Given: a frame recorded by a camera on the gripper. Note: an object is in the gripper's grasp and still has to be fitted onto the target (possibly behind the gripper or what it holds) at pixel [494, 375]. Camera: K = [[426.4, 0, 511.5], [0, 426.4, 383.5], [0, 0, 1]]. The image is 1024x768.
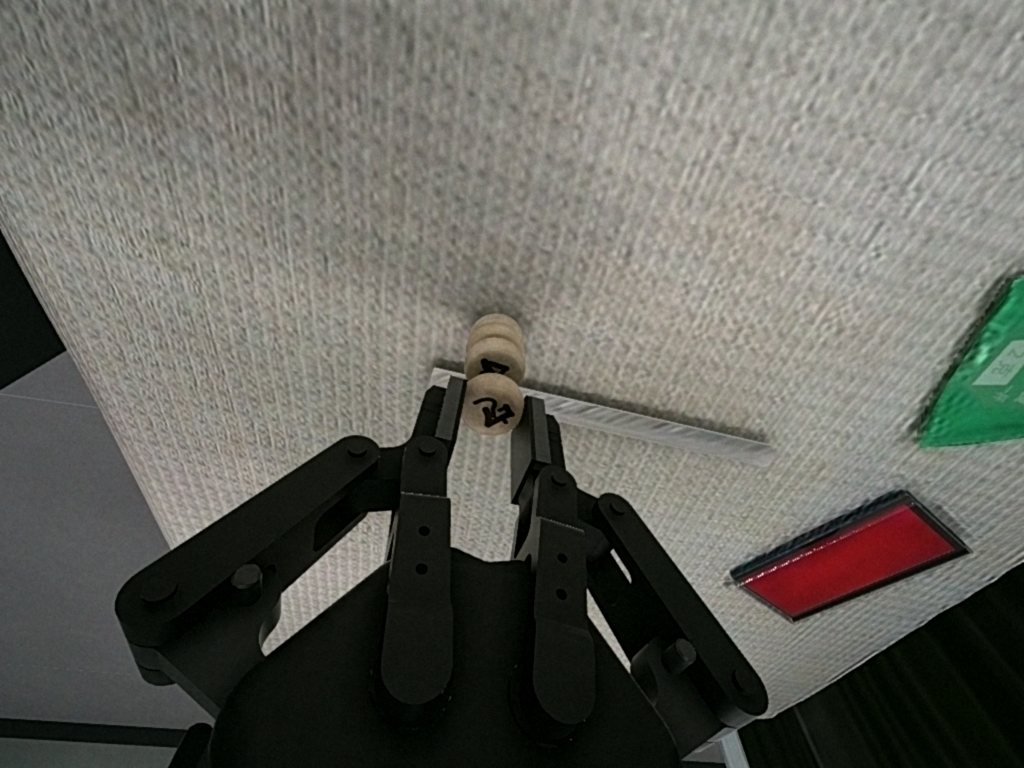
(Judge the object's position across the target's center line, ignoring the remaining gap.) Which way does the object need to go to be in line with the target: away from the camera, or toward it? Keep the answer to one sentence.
It needs to go toward the camera.
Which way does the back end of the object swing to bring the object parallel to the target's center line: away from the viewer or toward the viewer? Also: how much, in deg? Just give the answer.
away, 1°
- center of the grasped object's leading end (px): [492, 396]
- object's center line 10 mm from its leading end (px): [490, 411]
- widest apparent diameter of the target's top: 58 px
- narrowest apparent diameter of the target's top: 47 px
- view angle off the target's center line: 35°
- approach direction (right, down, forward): [0.01, -0.58, 0.81]
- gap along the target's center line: 6.6 mm
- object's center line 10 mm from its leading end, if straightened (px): [491, 412]
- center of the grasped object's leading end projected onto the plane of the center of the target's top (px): [493, 386]
